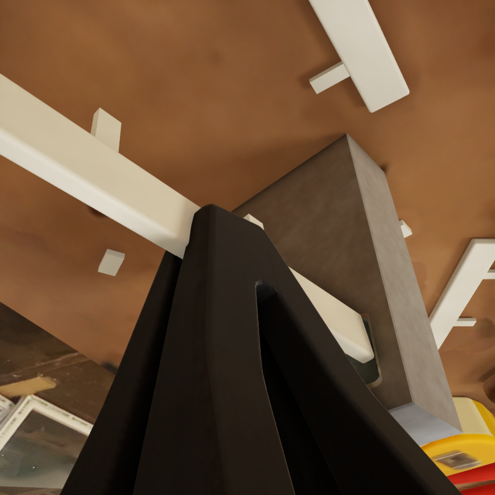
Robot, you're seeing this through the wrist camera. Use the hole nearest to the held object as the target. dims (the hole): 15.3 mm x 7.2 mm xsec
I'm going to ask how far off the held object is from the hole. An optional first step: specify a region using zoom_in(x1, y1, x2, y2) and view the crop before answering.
zoom_in(270, 220, 450, 400)
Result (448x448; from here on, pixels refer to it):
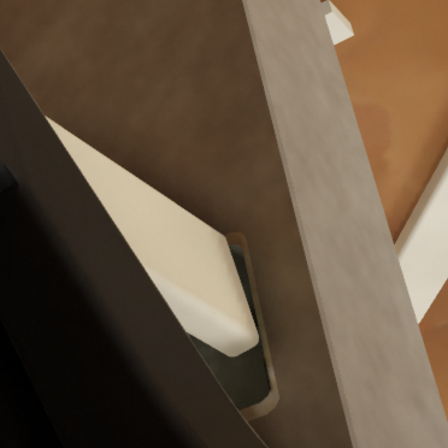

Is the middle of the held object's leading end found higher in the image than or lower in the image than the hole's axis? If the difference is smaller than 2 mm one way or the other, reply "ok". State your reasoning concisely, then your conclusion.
Leading end at (229, 296), hole at (221, 329)
Gap along the axis ≈ 1.0 mm
Pushed straight in, it lands at (235, 300)
Its miss has a component of 32.4 px up in the image
Scale that way ≈ 11.45 px/mm
Offset = 32.4 / 11.45 = 2.8 mm
So: higher

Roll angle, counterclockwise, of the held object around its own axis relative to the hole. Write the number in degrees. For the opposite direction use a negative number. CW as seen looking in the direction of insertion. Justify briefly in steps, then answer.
Across its leading end, its midline runs from (214, 305) to (245, 287)
Matched to the hole, that would run from (213, 303) to (246, 289)
So it's rolled about 6° counterclockwise
So: 6

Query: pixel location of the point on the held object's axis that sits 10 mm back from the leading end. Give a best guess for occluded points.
(162, 254)

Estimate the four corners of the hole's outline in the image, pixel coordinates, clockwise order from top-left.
(174, 269), (240, 239), (273, 397), (200, 425)

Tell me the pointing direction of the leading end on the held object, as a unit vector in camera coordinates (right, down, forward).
[0.68, 0.45, 0.57]

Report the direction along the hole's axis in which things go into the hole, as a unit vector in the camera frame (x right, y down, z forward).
[0.67, 0.47, 0.57]
